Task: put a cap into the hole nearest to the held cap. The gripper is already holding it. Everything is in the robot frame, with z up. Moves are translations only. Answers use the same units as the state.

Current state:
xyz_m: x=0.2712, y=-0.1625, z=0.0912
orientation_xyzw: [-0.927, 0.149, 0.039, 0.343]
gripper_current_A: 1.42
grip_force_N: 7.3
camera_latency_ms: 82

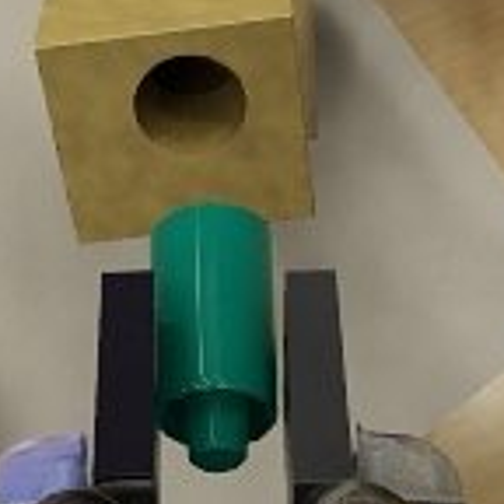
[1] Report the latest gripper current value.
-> 1.42 A

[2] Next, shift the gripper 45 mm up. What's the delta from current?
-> x=0.0000, y=0.0000, z=0.0450
